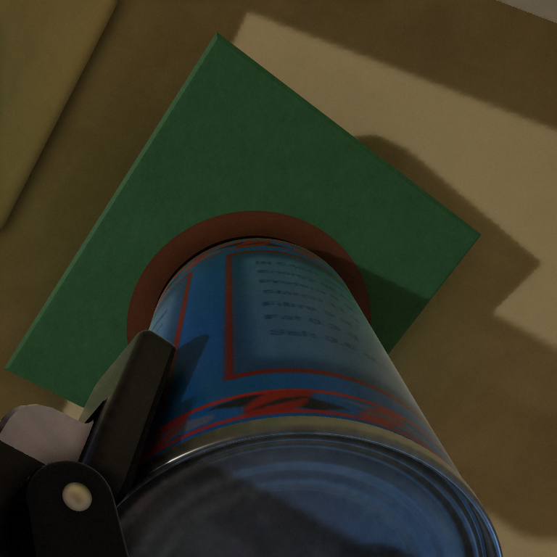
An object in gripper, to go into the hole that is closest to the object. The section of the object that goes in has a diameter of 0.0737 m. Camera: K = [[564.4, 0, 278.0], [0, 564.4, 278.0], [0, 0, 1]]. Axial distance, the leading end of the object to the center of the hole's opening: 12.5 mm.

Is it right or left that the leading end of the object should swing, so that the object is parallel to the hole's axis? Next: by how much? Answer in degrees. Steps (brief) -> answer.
Leading end at (256, 337)
50 mm back along its center line: (265, 414)
If it were straight, that would be at (276, 410)
The difference has a component of 11.6 px left
At about 3.67 px/mm, that's 11.6 / 3.67 = 3.2 mm
Its rear end leans asin(3.2 / 50) = 4° that way, so its leading end points right
Answer: left, 4°
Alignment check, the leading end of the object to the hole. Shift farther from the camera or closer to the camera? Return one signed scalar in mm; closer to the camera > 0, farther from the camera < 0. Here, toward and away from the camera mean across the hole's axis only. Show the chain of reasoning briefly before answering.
Leading end at (256, 337), hole at (252, 331)
Gap along the axis ≈ 12.5 mm
Pushed straight in, it lands at (253, 324)
Its miss has a component of 7.0 px closer to the camera
Scale that way ≈ 2.43 px/mm
Offset = 7.0 / 2.43 = 2.9 mm
Answer: -2.9
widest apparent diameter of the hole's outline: 197 px
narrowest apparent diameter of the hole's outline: 180 px
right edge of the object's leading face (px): (356, 313)
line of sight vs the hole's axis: 24°
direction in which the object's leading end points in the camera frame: [-0.08, -0.32, 0.94]
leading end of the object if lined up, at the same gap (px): (256, 345)
